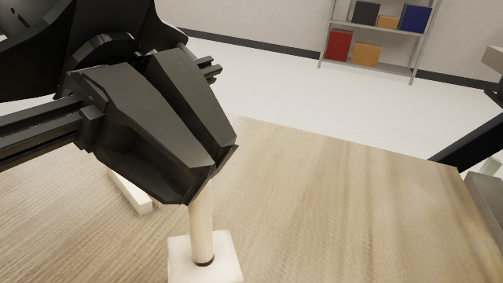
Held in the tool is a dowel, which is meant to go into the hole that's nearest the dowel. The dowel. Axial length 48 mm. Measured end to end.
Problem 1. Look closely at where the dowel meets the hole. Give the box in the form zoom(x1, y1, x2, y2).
zoom(160, 183, 260, 283)
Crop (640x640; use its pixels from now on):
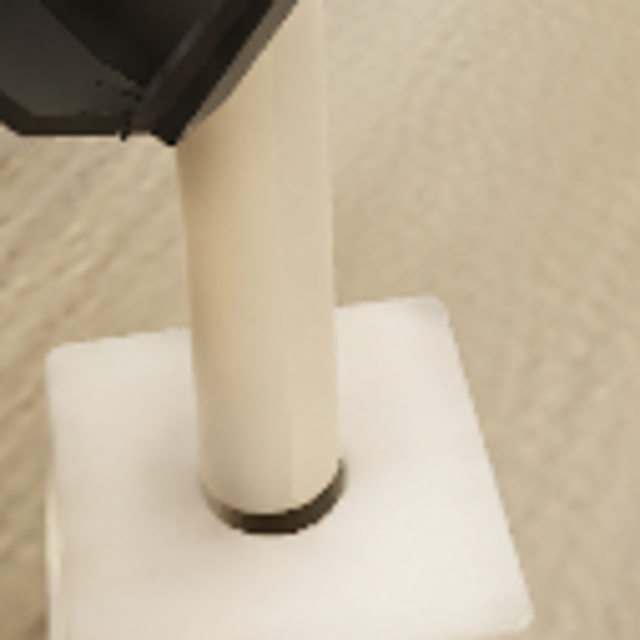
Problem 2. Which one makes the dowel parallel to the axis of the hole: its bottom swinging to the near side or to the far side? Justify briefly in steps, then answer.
Bottom at (271, 462)
30 mm back along its center line: (249, 98)
If it were straight, that would be at (290, 108)
The difference has a component of 9.7 px to the far side
At about 10.61 px/mm, that's 9.7 / 10.61 = 0.9 mm
Its back end leans asin(0.9 / 30) = 2° that way, so its bottom points to the near side
=> Far side
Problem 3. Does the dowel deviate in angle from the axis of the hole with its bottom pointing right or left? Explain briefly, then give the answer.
Bottom at (271, 462)
30 mm back along its center line: (249, 98)
If it were straight, that would be at (290, 108)
The difference has a component of 41.6 px left
At about 16.8 px/mm, that's 41.6 / 16.8 = 2.5 mm
Its back end leans asin(2.5 / 30) = 5° that way, so its bottom points right
=> Right
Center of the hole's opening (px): (273, 474)
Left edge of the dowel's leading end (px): (200, 466)
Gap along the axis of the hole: 1.6 mm
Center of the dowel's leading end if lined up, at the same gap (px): (274, 457)
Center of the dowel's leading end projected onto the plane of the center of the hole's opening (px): (270, 479)
